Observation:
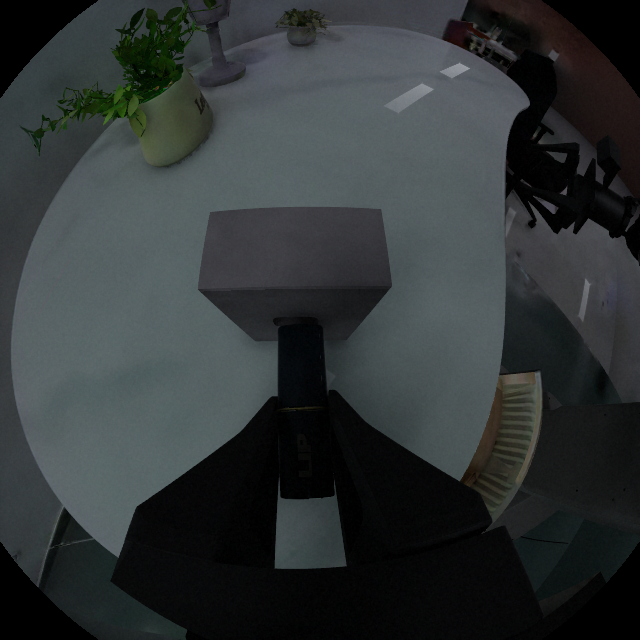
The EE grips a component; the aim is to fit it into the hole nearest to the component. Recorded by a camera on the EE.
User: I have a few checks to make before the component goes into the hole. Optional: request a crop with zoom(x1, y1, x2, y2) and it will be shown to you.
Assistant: zoom(200, 260, 440, 500)
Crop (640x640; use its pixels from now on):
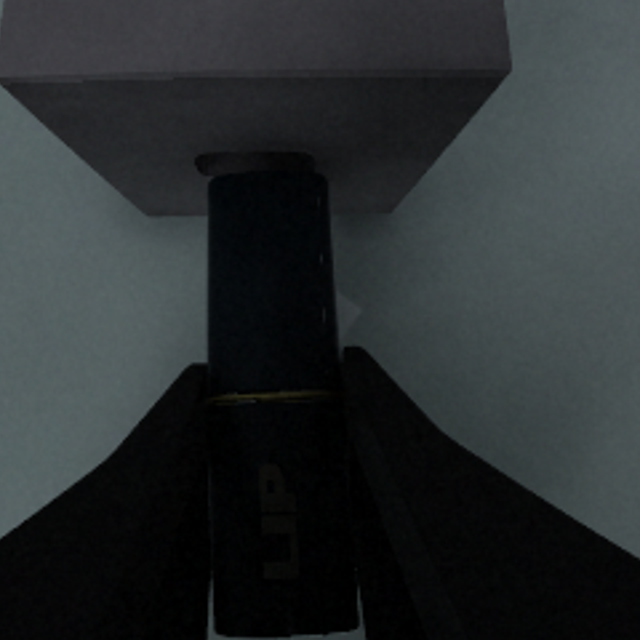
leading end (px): [268, 194]
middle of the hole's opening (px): [255, 164]
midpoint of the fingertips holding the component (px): [275, 385]
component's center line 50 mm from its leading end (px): [279, 488]
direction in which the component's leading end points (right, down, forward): [-0.06, -0.87, 0.48]
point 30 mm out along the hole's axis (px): [257, 330]
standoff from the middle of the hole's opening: 6.4 mm
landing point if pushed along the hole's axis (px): [268, 158]
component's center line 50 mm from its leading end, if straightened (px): [274, 481]
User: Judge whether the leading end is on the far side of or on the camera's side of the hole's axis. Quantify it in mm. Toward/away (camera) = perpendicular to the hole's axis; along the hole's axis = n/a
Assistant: camera's side, 4.7 mm
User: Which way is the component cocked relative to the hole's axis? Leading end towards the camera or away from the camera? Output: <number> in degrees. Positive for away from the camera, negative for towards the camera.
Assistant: 15
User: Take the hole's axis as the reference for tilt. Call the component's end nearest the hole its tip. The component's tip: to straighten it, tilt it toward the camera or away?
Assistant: Toward, by 15°.
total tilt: 15 degrees
